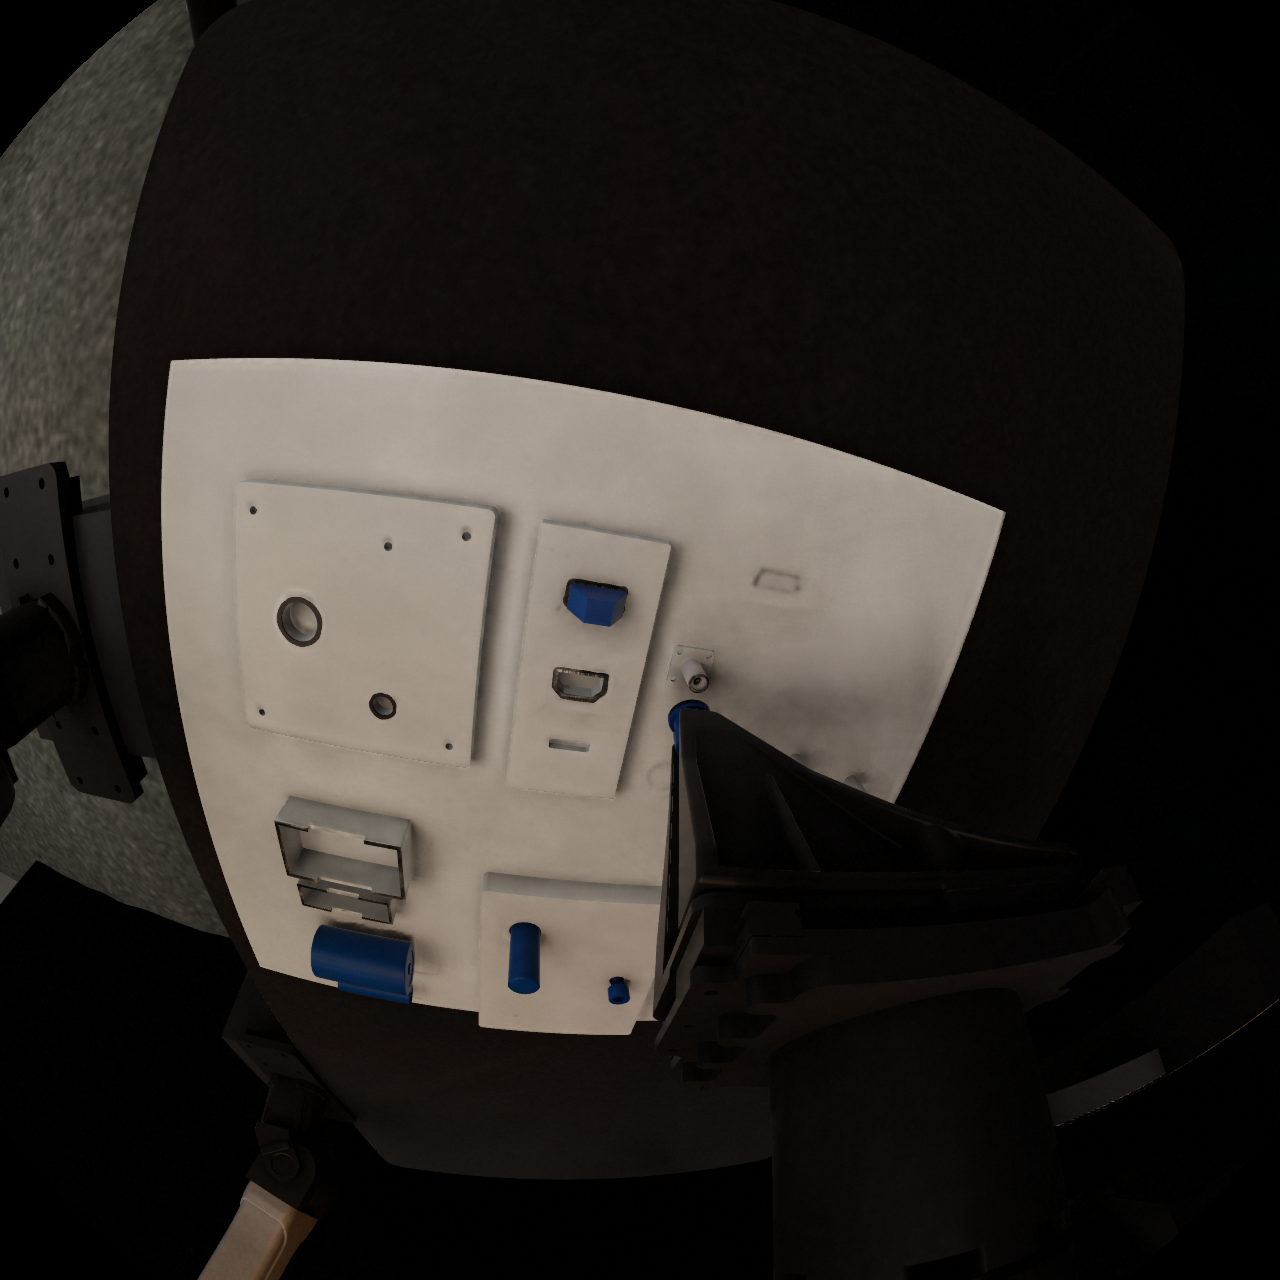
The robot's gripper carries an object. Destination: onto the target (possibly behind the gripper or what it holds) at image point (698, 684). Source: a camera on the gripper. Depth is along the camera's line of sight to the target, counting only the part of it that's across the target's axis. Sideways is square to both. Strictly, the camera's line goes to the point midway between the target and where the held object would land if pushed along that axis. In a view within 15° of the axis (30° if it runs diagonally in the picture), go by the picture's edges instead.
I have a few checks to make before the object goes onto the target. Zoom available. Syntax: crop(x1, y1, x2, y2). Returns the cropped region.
crop(620, 660, 740, 780)
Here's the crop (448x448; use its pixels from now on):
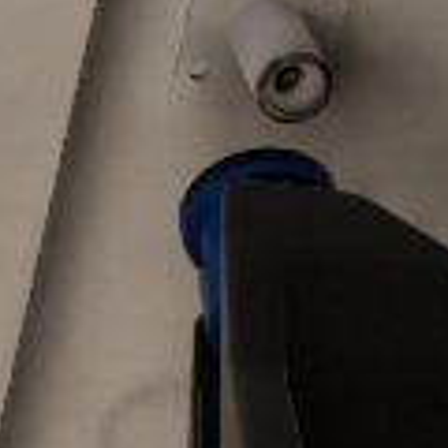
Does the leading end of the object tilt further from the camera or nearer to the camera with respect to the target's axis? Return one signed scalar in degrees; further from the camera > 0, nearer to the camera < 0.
-9
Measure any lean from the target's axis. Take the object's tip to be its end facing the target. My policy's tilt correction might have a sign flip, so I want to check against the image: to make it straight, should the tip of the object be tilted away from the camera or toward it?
The tip should be tilted away from the camera.
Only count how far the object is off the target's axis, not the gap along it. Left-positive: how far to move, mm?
-7.8 mm
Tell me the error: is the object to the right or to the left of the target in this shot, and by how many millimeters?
To the left, 7.8 millimeters
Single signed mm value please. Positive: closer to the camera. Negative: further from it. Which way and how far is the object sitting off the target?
10.0
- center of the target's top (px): (294, 89)
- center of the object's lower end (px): (258, 206)
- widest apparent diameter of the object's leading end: 163 px
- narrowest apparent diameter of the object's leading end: 120 px
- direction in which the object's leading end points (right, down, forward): [-0.09, -0.54, 0.84]
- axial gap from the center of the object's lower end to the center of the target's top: 34.2 mm
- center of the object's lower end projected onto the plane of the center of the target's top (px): (191, 43)
